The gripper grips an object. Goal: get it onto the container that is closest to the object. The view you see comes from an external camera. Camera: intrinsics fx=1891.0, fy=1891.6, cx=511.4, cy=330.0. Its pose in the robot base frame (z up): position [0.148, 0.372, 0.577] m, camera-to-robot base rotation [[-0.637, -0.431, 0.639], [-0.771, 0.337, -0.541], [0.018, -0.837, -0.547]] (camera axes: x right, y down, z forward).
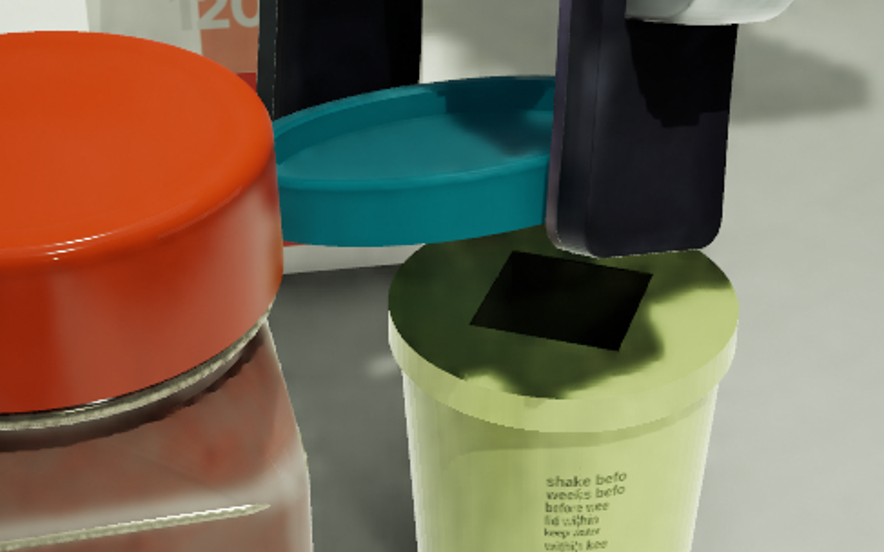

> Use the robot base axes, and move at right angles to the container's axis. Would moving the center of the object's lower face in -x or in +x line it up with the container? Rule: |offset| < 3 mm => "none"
-x
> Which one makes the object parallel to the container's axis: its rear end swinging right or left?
Right
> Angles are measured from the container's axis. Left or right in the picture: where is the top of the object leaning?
Left
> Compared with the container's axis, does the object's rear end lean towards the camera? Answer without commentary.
No
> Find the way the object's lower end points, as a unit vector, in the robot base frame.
[-0.26, 0.05, -0.96]
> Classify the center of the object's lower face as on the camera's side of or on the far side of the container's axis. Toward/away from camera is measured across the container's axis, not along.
Camera's side
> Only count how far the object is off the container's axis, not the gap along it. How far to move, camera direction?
5.5 mm away from the camera.
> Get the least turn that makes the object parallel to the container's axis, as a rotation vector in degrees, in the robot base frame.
[-3, -15, 0]
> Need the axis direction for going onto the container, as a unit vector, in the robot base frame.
[0.00, 0.00, -1.00]
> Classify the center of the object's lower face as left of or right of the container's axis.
Left
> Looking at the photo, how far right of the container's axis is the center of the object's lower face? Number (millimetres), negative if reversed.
-15.1
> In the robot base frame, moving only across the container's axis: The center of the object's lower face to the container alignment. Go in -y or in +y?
-y
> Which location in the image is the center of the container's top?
(563, 298)
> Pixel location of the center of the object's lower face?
(446, 182)
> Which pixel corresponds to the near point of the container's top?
(566, 400)
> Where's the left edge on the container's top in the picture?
(386, 295)
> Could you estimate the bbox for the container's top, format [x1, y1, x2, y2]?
[387, 211, 739, 399]
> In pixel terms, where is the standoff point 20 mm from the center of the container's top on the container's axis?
(568, 162)
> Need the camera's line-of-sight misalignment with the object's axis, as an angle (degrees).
75
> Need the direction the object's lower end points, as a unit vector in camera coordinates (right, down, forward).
[0.12, 0.94, 0.33]
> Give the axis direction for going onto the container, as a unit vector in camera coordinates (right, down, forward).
[-0.02, 0.84, 0.55]
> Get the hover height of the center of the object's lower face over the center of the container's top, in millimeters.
19.9
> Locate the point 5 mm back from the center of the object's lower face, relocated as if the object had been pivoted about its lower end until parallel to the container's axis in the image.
(446, 145)
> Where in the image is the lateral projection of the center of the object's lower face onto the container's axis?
(568, 163)
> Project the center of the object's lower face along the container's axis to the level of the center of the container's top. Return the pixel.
(446, 319)
